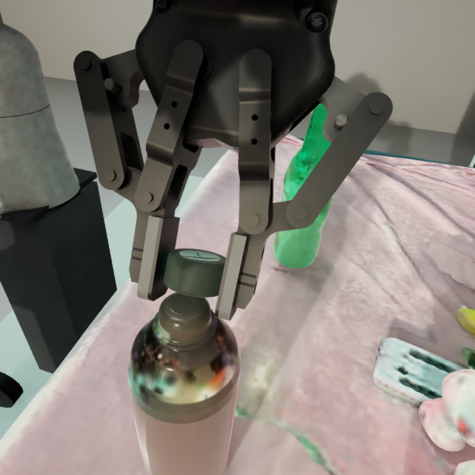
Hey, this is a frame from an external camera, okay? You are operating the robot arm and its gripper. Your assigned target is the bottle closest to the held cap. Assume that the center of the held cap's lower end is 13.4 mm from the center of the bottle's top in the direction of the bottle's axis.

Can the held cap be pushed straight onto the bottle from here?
No. Swing the held cap's top 10° left and 26° closer to the camera, pivoting on its bottom. Move the held cap 4.7 mm left and 2.1 mm farther from the camera. Then guide it straight on.
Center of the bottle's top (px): (184, 303)
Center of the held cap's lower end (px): (194, 286)
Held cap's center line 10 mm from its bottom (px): (197, 266)
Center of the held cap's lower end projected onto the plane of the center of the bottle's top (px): (194, 306)
